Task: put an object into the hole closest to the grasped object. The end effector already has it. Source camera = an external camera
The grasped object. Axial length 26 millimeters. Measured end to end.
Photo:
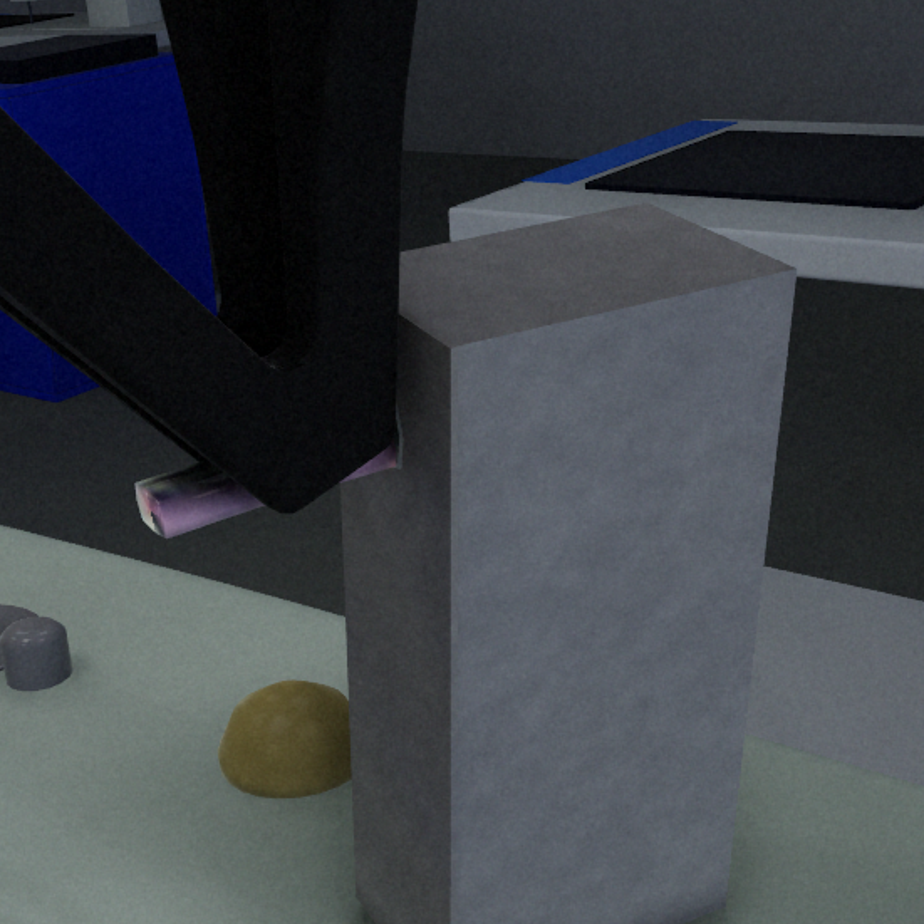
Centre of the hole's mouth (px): (375, 424)
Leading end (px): (382, 438)
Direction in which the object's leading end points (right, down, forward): [0.90, -0.30, 0.33]
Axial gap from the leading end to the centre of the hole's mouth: 0.9 mm
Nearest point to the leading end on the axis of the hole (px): (368, 426)
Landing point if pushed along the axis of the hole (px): (390, 436)
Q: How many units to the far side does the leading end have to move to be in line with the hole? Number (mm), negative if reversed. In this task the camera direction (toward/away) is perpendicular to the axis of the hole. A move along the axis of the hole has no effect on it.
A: 2.9
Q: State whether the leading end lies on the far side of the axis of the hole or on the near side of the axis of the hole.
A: Near side
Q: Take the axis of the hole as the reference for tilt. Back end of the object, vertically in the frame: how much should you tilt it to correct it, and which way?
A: 3°, up
